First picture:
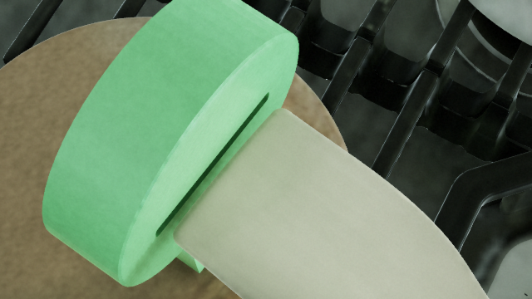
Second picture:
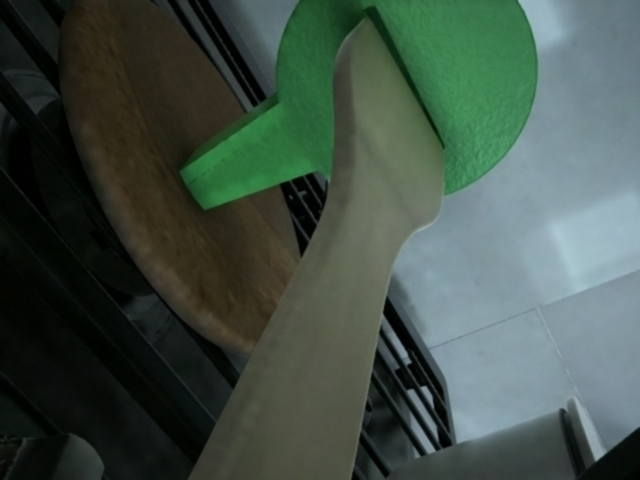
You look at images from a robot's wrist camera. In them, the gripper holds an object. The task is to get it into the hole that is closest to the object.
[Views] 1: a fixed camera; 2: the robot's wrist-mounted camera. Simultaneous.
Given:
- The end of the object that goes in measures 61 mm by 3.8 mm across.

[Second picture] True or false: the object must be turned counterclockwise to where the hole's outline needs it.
False

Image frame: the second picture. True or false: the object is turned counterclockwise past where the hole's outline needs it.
True

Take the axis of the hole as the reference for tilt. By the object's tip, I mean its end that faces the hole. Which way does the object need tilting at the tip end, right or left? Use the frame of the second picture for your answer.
Left

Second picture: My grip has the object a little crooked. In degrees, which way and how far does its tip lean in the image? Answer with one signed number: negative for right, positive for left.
-6°

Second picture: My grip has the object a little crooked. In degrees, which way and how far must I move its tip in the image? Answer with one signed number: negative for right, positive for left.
6°
